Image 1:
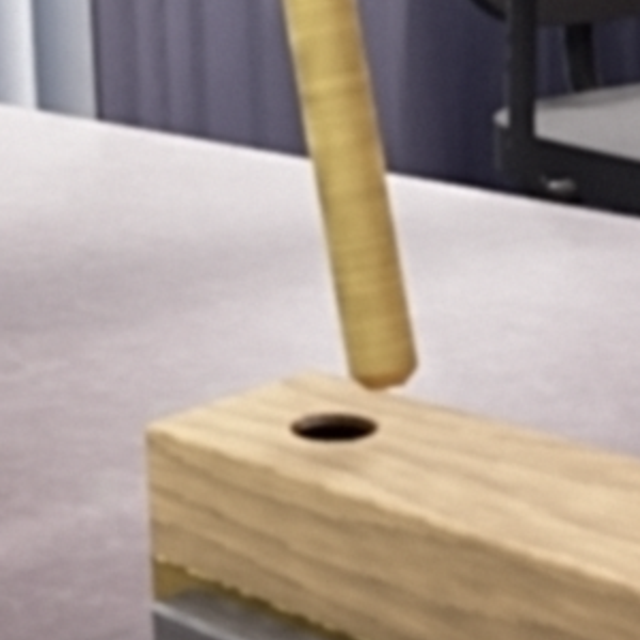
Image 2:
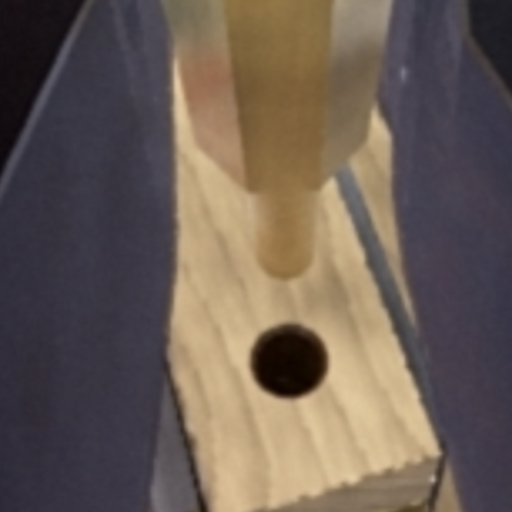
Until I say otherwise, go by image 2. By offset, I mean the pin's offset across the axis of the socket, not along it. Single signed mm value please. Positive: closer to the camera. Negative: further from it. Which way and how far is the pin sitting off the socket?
-8.6
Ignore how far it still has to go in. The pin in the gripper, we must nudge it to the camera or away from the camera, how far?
To the camera, 8.6 mm.
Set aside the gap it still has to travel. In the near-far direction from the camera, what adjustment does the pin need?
Move it nearer the camera.
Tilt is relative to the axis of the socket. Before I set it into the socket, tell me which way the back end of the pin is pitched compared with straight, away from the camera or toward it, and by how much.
Toward the camera by 16°
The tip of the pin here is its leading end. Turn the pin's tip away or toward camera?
toward
